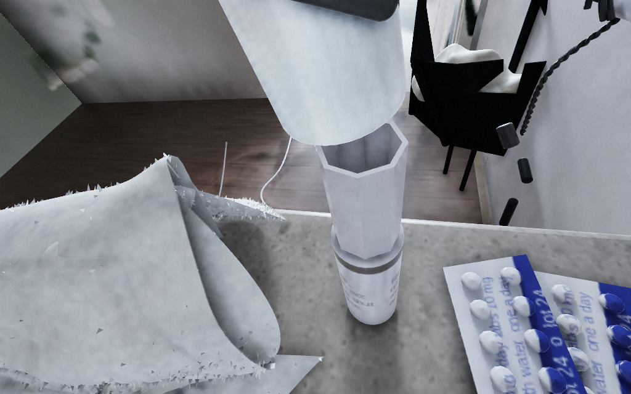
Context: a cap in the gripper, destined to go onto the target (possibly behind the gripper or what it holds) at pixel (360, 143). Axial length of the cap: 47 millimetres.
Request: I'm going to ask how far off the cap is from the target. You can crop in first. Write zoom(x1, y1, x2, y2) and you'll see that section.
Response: zoom(180, 0, 450, 270)
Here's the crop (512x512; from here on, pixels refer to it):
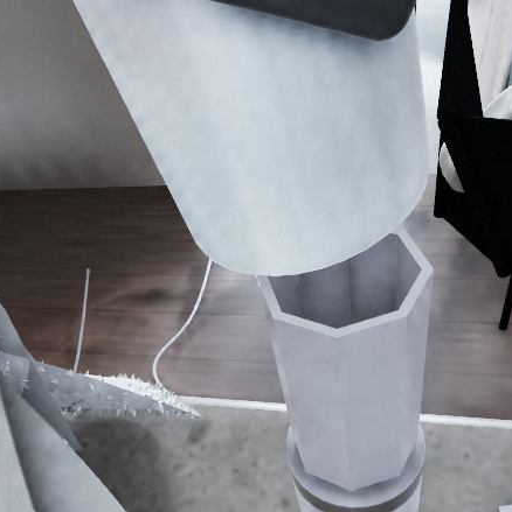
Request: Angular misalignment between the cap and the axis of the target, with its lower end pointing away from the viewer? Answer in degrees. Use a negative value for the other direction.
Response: -1.3
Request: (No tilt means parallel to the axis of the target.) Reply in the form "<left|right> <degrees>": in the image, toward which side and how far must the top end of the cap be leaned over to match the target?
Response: right 8.7
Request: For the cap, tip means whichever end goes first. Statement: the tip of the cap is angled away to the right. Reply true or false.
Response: true
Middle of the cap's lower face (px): x=308, y=202
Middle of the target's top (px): x=341, y=271
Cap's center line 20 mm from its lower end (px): x=258, y=36
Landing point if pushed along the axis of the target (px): x=316, y=274
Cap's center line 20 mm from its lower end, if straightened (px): x=288, y=30
